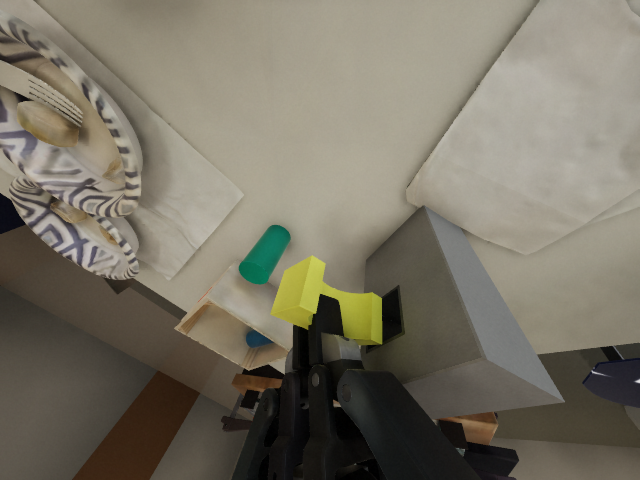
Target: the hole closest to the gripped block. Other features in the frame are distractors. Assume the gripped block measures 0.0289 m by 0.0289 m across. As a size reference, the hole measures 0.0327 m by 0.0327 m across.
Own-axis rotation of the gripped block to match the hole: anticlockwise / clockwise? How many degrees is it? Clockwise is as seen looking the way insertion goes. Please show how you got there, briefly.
Across its leading end, its midline runs from (363, 345) to (365, 301)
Matched to the hole, that would run from (366, 345) to (362, 302)
So it's rolled about 11° clockwise
Final answer: Anticlockwise, 11°

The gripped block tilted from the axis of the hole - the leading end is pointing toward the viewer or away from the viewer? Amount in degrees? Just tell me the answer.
Away, 18°

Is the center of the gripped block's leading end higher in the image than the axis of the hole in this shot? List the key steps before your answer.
Leading end at (364, 322), hole at (382, 318)
Gap along the axis ≈ 11.4 mm
Pushed straight in, it lands at (378, 329)
Its miss has a component of 12.2 px toward the bottom of the picture
Scale that way ≈ 1.51 px/mm
Offset = 12.2 / 1.51 = 8.1 mm
Final answer: No

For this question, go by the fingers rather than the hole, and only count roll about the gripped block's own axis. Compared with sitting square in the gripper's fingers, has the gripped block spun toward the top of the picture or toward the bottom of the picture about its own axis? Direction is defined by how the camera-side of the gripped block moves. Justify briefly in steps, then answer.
Across its leading end, its midline runs from (363, 345) to (365, 301)
Square in the fingers, that would run from (366, 345) to (362, 302)
So it's rolled about 11° toward the bottom of the picture
Final answer: Down

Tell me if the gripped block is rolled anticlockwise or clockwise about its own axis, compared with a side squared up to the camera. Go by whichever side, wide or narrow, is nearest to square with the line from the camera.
Anticlockwise
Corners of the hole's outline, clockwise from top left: (369, 308), (397, 288), (402, 332), (367, 349)
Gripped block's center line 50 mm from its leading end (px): (305, 292)
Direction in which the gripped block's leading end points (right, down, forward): [0.76, 0.51, 0.42]
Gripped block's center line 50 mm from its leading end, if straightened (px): (298, 288)
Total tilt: 18°
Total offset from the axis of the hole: 8.1 mm
